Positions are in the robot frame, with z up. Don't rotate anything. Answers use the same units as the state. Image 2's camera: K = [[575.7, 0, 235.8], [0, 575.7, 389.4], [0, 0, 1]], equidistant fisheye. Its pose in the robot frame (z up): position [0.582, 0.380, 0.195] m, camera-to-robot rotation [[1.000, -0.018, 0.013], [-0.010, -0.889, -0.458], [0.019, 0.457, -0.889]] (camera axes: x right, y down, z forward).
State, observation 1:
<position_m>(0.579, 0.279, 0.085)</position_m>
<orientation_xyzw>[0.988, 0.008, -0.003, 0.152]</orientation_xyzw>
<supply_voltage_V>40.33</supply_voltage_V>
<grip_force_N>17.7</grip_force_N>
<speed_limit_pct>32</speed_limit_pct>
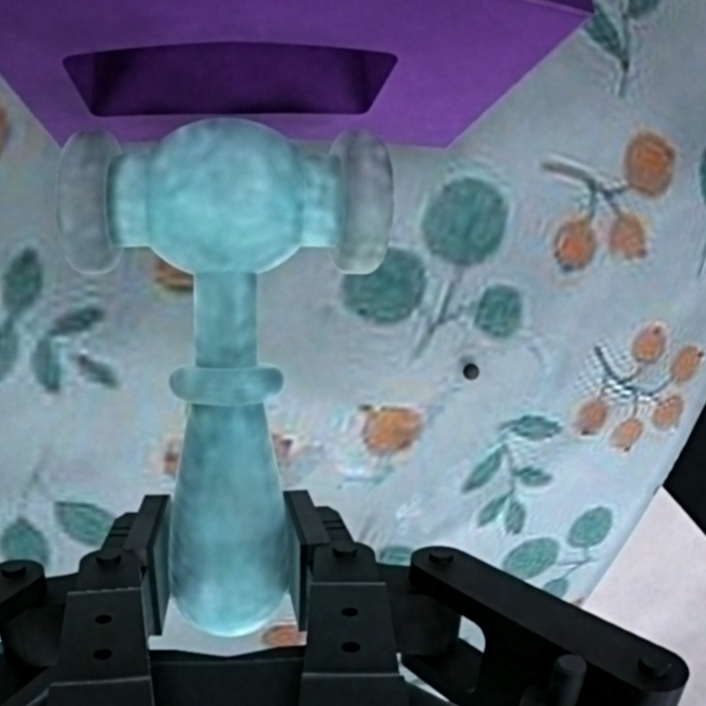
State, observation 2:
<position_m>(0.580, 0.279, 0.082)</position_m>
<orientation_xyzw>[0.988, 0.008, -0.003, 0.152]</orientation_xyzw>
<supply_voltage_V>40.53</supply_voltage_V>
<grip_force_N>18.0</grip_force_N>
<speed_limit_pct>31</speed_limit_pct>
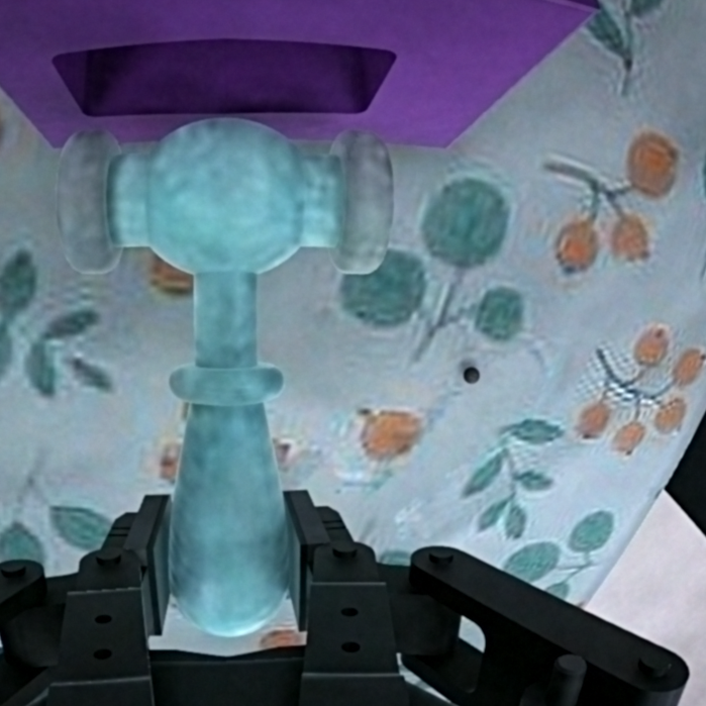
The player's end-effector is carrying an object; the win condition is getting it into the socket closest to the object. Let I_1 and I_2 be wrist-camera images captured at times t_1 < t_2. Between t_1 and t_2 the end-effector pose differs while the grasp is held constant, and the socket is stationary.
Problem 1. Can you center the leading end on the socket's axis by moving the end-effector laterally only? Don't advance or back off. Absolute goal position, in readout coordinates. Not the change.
(0.580, 0.281, 0.087)

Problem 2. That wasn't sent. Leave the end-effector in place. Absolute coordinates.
(0.580, 0.279, 0.082)

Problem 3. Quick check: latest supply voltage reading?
40.53 V
